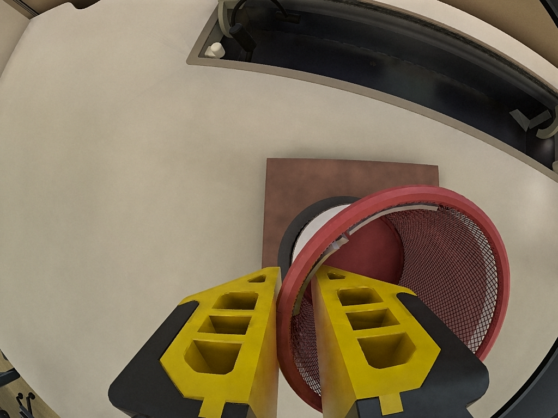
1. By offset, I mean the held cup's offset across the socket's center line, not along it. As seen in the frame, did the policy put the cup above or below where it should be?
Above
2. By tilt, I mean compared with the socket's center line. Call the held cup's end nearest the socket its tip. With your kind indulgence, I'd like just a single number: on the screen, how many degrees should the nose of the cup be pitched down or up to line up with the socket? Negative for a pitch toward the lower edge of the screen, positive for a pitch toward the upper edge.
-5.8°
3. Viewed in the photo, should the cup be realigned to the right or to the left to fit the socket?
Left
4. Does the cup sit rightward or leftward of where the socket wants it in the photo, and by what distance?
Rightward, 2.9 mm
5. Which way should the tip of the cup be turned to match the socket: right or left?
Right
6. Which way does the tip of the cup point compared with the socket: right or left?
Left
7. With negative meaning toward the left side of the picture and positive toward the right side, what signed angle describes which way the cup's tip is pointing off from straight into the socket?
-5.3°
